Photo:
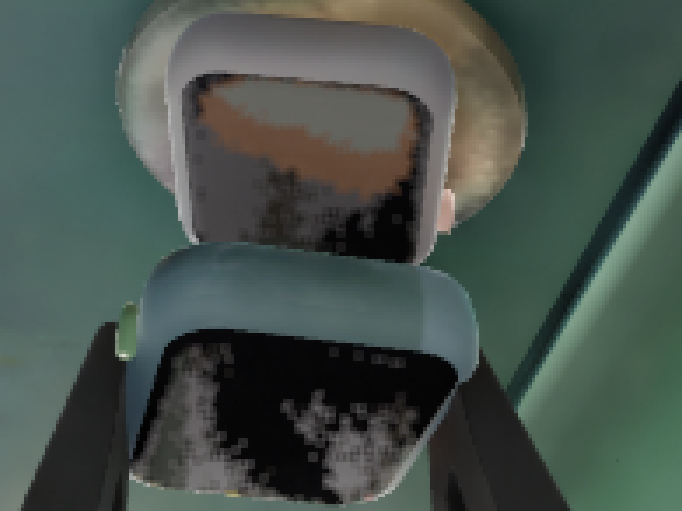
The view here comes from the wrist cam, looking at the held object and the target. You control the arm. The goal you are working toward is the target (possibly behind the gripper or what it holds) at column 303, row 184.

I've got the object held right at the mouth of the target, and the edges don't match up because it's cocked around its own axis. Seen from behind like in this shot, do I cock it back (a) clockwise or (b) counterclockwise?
b
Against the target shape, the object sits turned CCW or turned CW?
CW
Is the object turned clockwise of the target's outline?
Yes.
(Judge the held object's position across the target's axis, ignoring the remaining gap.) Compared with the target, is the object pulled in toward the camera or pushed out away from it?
Pushed out
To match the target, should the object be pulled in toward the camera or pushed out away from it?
Pulled in
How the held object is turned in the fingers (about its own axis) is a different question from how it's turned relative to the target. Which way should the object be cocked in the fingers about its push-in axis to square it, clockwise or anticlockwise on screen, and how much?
anticlockwise, 10°
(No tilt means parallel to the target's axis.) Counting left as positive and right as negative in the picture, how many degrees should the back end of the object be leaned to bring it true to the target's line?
8°
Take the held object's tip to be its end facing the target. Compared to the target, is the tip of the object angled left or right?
Left.
